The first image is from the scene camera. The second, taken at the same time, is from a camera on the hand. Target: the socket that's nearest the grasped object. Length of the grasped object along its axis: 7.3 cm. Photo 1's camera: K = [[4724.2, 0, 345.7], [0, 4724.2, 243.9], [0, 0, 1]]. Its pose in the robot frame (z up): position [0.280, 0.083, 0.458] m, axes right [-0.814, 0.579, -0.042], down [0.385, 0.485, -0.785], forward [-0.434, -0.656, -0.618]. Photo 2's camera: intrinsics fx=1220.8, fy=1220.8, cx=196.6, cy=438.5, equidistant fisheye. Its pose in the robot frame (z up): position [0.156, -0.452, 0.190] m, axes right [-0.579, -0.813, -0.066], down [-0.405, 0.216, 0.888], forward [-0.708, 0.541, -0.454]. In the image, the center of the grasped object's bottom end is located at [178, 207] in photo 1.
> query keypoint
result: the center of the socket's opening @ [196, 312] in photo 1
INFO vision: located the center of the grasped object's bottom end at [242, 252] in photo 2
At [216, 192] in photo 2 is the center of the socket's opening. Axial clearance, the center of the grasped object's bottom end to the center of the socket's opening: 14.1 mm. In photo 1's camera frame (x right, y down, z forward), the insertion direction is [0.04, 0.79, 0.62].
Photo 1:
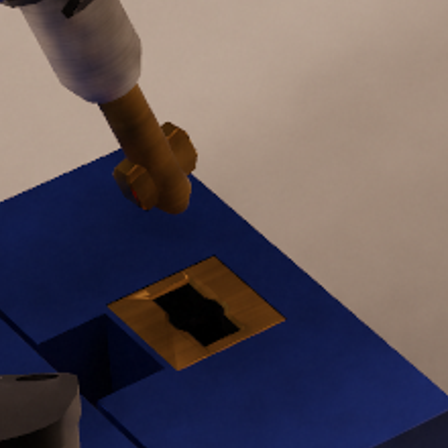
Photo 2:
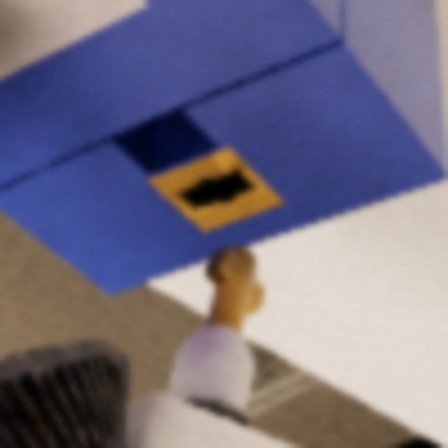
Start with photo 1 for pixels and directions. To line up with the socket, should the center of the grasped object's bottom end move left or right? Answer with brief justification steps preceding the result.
Leading end at [178, 207], socket at [196, 312]
Gap along the axis ≈ 14.1 mm
Pushed straight in, it lands at [185, 288]
Its miss has a component of 9.0 px left
Scale that way ≈ 7.3 px/mm
Offset = 9.0 / 7.3 = 1.2 mm
Answer: Right

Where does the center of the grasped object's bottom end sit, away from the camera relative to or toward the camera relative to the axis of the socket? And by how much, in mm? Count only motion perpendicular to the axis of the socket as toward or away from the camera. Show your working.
Photo 1: leading end at [178, 207], socket at [196, 312]
Photo 2: leading end at [242, 252], socket at [216, 192]
Let g be the gap along the axis, d the offset away from photo 1's camera, and s the offset to the right in photo 1
s ≈ -1.2 mm
In photo 1 it looks 14.3 mm out along the axis: 0.78 g + 0.63 d = 14.3
In photo 2 it looks 5.2 mm across the axis (right is positive): 0.99 d + 0.11 s = 5.2
Solving: g = 14.0 mm, d = 5.4 mm
Answer: Away, 5.4 mm

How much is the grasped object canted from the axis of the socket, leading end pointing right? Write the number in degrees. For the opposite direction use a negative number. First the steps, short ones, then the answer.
Leading end at [178, 207]
30 mm back along its center line: [96, 54]
If it were straight, that would be at [163, 27]
The difference has a component of 69.5 px left
At about 7.61 px/mm, that's 69.5 / 7.61 = 9.1 mm
Its rear end leans asin(9.1 / 30) = 18° that way, so its leading end points right
Answer: 18

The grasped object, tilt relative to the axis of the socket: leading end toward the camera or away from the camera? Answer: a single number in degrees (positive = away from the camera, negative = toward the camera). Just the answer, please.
5
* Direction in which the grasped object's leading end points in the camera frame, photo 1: [0.34, 0.67, 0.66]
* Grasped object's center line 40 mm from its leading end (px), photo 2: [203, 412]
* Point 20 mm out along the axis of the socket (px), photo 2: [209, 284]
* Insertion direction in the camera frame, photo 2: [0.07, -0.89, 0.45]
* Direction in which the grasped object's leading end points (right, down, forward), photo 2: [0.17, -0.70, 0.69]
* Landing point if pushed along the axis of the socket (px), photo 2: [246, 188]
